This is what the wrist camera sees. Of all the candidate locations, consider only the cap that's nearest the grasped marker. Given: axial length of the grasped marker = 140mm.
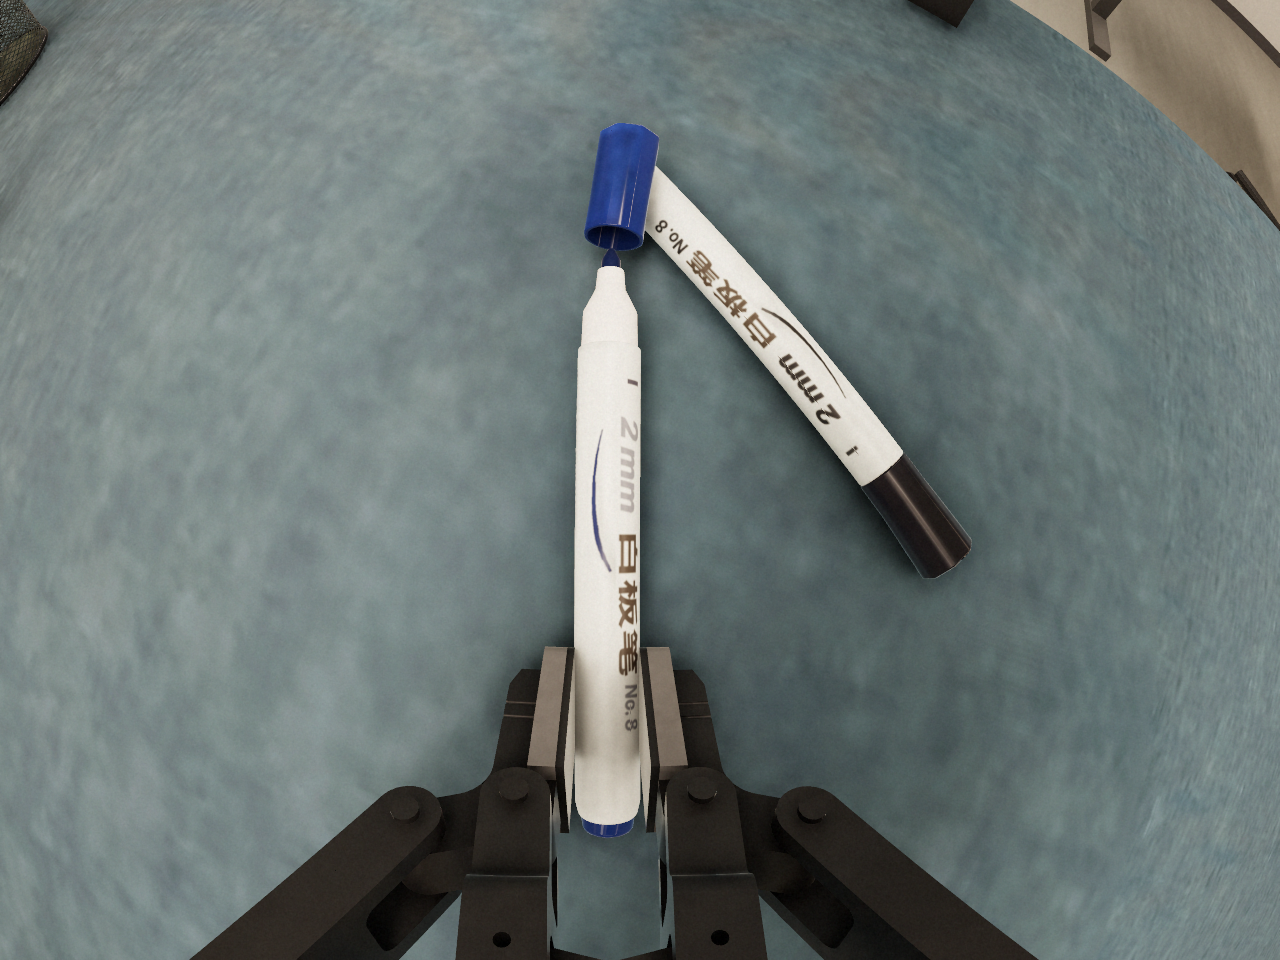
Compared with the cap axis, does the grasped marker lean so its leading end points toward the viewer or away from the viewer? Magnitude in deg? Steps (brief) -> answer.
If it were straight, the grasped marker would be seen about 65° from end-on
It's seen about 64° from end-on
Its back end leans 65 - 64 = 1° toward the viewer, so its leading end points away from the viewer
So: 1 degree away
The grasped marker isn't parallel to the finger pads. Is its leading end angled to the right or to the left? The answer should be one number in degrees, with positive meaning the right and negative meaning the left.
0
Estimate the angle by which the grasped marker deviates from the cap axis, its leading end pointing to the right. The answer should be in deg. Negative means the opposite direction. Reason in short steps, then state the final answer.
Leading end at (611, 249)
50 mm back along its center line: (608, 451)
If it were straight, that would be at (581, 450)
The difference has a component of 26.3 px to the right
At about 4.41 px/mm, that's 26.3 / 4.41 = 6.0 mm
Its back end leans asin(6.0 / 50) = 7° that way, so its leading end points to the left
So: -7
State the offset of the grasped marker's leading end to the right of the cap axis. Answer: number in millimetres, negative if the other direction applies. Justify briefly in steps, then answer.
Leading end at (611, 249), cap at (613, 238)
Gap along the axis ≈ 3.0 mm
Pushed straight in, it lands at (613, 238)
Its miss has a component of 0.3 px to the left
Scale that way ≈ 4.07 px/mm
Offset = 0.3 / 4.07 = 0.1 mm
So: -0.1
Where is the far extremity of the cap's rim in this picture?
(611, 249)
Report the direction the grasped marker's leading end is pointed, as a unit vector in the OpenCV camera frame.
[0.00, -1.00, 0.08]
